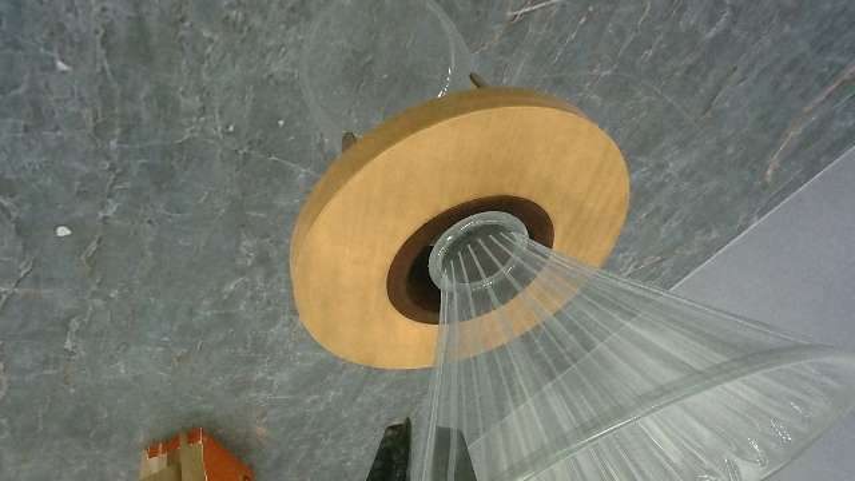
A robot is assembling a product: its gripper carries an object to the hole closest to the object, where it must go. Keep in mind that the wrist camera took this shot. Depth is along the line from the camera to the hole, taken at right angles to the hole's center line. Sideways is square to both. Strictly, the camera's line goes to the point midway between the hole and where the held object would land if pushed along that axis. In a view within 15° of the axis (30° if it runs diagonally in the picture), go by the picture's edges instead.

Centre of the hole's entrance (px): (473, 267)
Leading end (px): (477, 252)
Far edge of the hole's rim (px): (491, 300)
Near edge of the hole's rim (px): (450, 227)
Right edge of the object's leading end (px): (524, 226)
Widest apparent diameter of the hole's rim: 135 px
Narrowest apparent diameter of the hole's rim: 82 px
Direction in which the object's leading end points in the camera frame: [-0.30, -0.62, 0.72]
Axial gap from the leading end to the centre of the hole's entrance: 5.0 mm
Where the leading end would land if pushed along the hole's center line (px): (471, 242)
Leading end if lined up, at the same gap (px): (478, 278)

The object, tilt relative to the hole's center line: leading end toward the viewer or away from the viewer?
Away

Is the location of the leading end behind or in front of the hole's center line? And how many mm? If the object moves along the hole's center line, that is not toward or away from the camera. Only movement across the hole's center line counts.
12.4 mm in front

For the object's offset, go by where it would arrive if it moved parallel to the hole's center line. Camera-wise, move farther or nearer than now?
Farther
